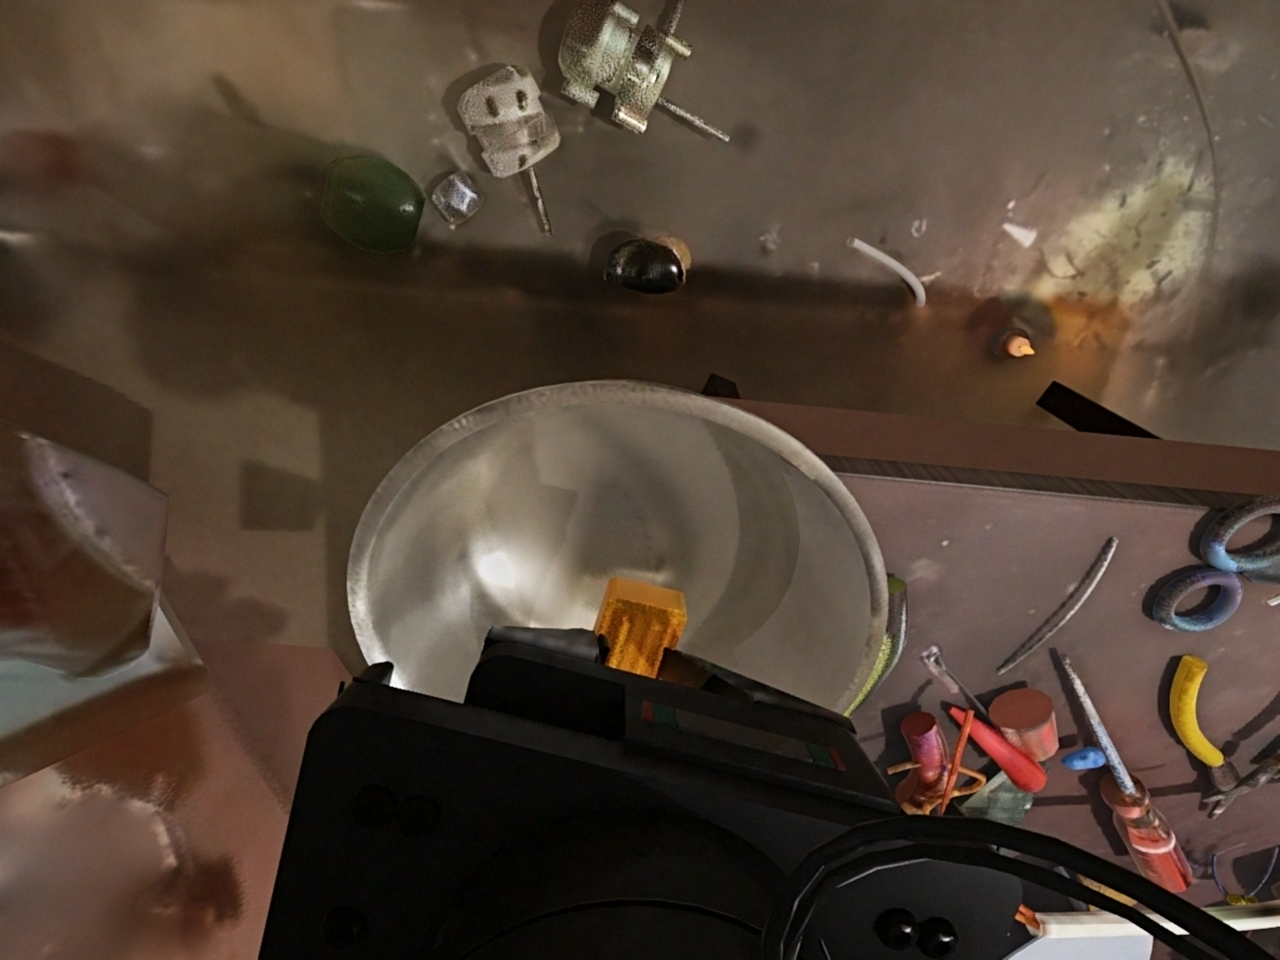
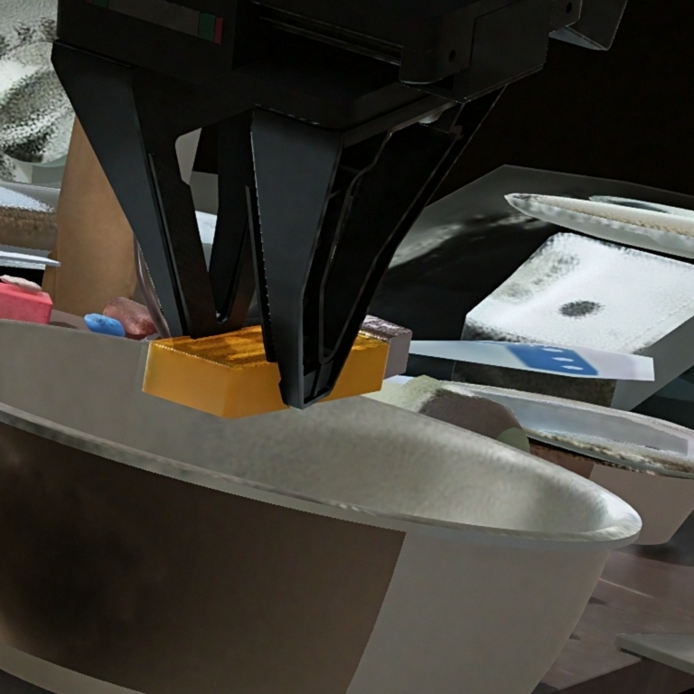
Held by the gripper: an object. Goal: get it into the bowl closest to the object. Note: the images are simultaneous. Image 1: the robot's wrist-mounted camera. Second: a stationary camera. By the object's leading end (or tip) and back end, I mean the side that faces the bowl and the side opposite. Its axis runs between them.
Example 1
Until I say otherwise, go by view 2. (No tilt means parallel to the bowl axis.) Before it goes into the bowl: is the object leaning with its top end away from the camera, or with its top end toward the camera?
toward

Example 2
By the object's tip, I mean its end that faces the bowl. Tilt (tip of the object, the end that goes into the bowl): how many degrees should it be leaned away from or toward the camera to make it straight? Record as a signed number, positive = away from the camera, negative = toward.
-5.1°

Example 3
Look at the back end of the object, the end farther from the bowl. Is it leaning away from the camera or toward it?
Toward it

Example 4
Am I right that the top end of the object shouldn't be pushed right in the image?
No

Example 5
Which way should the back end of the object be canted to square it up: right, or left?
It should be canted right.

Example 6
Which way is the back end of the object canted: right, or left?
It's canted left.

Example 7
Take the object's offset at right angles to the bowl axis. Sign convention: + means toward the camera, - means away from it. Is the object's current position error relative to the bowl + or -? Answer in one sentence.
The error is -.

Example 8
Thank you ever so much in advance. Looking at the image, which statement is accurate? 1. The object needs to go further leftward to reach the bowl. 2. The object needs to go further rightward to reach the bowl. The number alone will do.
1
